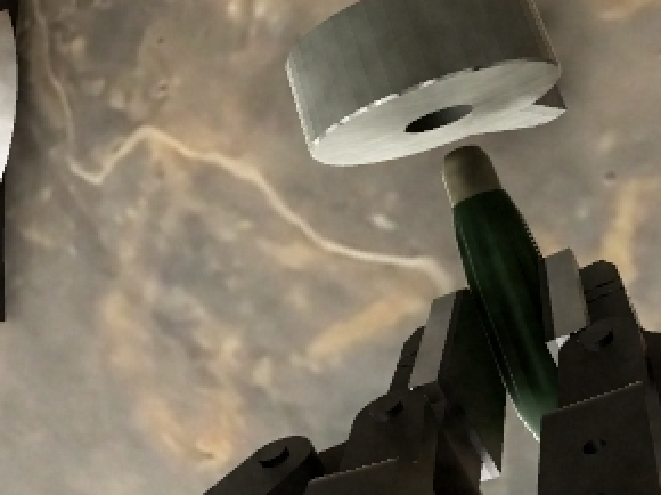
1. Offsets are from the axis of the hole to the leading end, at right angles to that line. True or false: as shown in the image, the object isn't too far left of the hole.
True
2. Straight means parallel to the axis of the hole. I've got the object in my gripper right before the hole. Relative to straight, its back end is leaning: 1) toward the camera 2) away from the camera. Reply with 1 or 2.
1
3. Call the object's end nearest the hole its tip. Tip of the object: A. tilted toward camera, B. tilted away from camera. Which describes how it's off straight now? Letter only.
B
